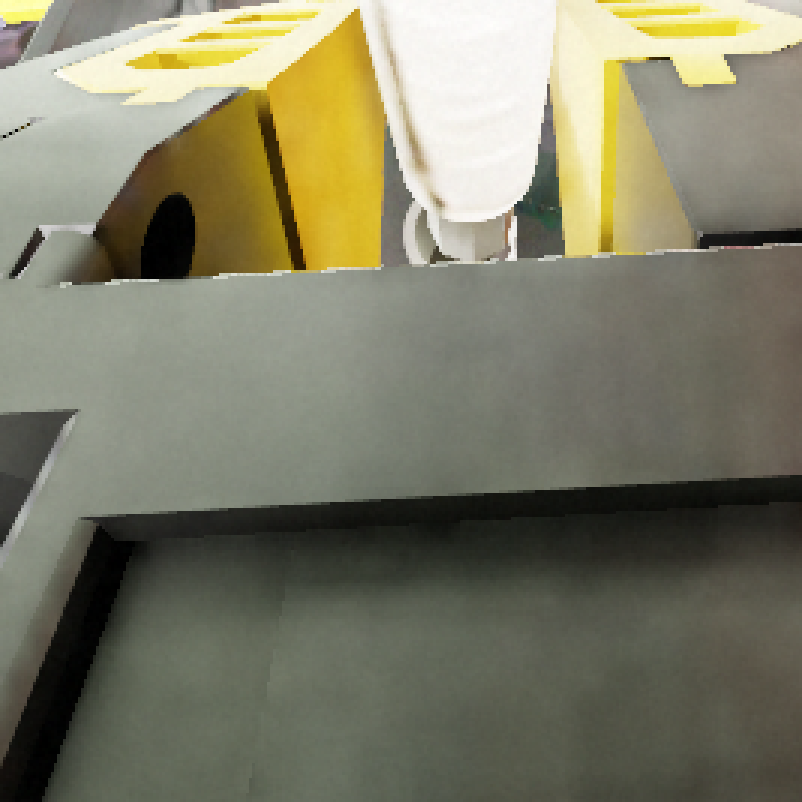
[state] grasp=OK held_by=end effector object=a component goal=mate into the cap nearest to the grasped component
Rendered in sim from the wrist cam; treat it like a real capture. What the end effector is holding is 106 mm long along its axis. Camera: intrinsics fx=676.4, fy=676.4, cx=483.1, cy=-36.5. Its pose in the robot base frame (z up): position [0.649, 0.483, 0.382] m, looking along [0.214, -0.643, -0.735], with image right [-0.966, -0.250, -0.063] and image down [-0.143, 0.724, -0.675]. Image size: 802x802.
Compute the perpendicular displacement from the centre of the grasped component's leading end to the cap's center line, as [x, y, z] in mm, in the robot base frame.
[2.4, 1.0, 0.0]
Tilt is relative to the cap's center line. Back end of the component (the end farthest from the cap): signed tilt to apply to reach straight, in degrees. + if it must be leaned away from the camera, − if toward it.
-5°
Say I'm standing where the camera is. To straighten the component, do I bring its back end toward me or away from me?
Toward
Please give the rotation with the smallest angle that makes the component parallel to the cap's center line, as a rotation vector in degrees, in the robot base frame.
[-6, 1, 0]
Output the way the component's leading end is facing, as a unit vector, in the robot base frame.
[0.02, 0.11, -0.99]
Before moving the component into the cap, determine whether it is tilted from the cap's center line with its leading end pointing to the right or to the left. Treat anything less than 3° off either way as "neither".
Left
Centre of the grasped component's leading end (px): (470, 222)
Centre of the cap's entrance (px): (459, 229)
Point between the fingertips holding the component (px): (465, 13)
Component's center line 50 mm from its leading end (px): (463, 65)
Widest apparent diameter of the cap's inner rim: 93 px
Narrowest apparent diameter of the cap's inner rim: 88 px
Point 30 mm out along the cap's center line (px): (443, 162)
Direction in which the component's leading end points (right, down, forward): [0.01, 0.75, 0.66]
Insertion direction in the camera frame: [0.06, 0.67, 0.74]
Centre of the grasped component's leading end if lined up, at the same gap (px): (458, 225)
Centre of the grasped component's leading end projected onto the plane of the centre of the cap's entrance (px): (471, 226)
